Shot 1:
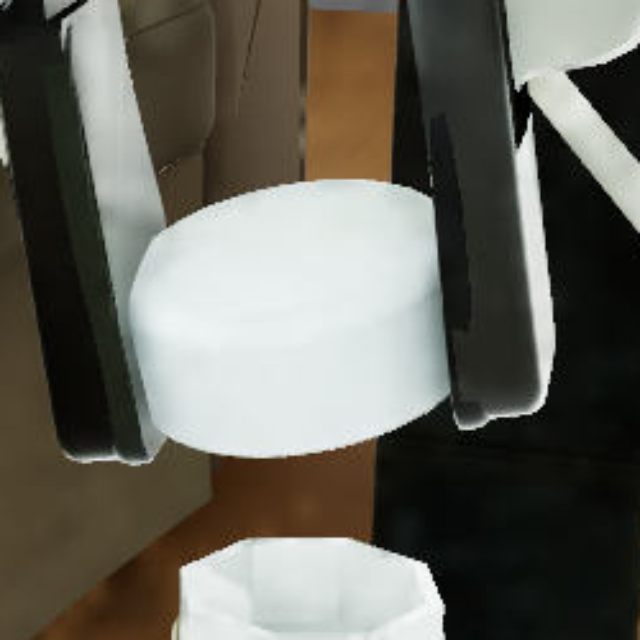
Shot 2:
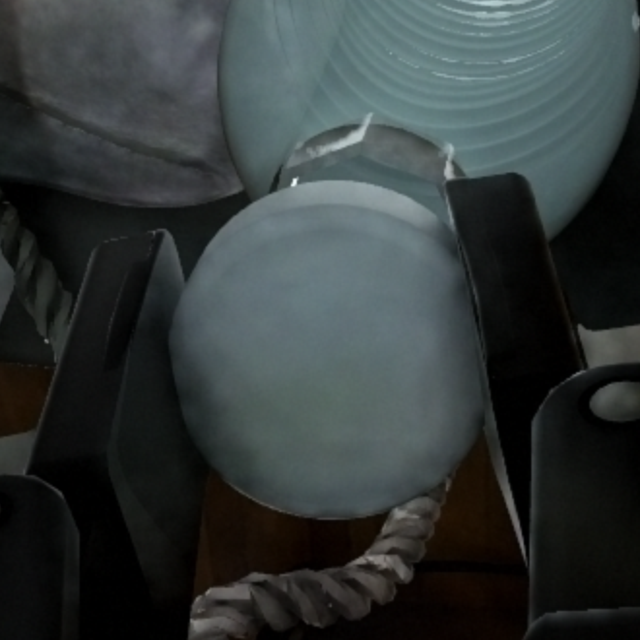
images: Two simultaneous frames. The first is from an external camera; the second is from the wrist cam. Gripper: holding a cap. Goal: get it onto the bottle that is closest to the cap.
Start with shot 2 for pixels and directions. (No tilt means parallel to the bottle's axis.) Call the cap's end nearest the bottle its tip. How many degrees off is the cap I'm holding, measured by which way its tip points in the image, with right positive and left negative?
-3°

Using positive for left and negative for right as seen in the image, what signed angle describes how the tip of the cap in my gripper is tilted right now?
3°

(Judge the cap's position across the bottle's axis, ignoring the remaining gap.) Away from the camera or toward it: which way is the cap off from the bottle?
toward

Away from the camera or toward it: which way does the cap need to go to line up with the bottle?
away

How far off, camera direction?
2 mm too close to the camera.

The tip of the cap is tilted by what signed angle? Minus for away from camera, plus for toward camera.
-14°

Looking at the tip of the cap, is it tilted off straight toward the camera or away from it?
Away

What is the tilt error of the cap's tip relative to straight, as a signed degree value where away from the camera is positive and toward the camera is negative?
+14°
